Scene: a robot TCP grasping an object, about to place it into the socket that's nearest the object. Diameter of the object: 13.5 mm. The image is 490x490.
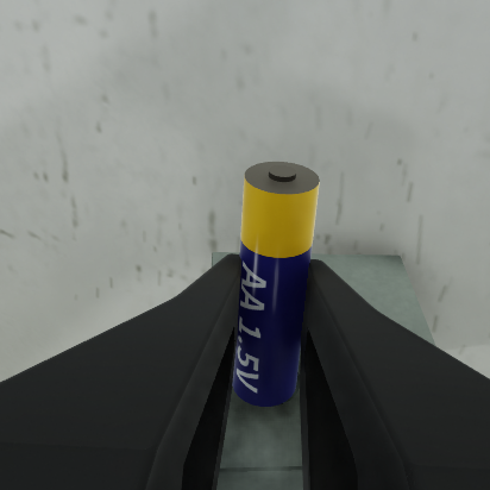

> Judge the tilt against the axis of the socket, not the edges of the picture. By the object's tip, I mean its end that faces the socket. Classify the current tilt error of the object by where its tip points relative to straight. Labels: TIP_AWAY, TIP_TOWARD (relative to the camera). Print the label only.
TIP_TOWARD
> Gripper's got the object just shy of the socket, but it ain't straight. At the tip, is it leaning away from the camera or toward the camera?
Toward
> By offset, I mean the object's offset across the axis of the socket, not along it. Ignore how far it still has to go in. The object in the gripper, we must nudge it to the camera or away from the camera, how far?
Away from the camera, 5 mm.
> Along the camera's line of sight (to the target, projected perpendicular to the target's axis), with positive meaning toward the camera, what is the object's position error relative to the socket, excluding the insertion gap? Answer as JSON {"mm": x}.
{"mm": 5}
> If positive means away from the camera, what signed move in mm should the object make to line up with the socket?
+5 mm
